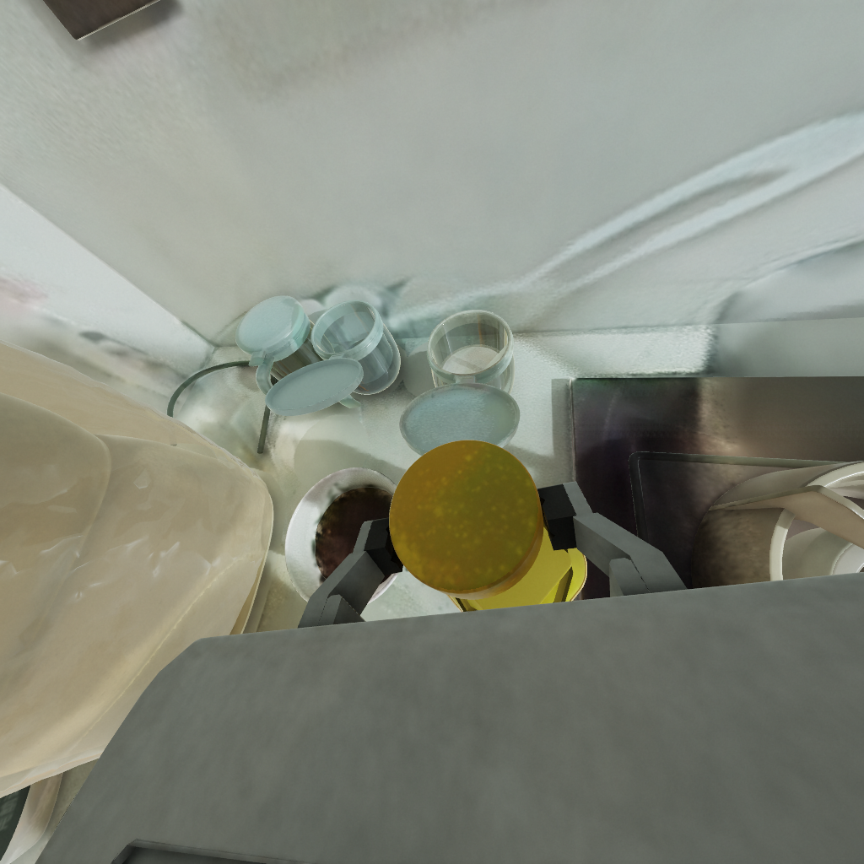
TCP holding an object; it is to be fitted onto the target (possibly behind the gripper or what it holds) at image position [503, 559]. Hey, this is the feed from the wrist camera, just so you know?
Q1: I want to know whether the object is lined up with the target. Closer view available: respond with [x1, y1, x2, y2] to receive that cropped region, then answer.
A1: [300, 400, 660, 760]
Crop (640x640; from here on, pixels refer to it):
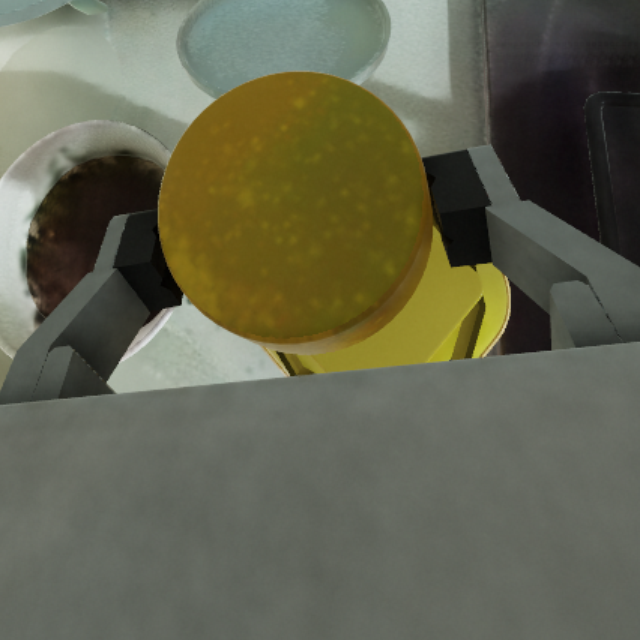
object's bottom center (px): [301, 213]
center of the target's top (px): [362, 283]
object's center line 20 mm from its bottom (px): [280, 185]
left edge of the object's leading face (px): [188, 221]
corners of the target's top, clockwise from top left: [352, 162], [494, 285], [374, 431], [243, 281]
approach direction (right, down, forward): [0.22, 0.41, 0.88]
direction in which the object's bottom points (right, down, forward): [0.34, 0.54, 0.77]
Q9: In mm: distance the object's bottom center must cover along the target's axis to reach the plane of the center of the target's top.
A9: Unclear from nearly end-on: about 0 to 11 mm. A side view would settle it.
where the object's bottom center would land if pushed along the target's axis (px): [304, 217]
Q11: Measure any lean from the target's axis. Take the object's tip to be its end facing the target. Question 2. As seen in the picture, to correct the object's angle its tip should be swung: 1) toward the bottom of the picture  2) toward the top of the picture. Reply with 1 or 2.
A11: 2
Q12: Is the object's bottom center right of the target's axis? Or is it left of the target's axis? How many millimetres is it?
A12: left, 13.5 mm
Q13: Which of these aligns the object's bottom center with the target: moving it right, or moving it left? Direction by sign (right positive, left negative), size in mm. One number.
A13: 13.5
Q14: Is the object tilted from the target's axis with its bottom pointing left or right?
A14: right
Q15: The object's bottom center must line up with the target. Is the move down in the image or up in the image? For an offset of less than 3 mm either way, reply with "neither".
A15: down
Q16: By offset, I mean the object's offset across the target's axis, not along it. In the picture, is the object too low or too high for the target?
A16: It's too high in the picture.
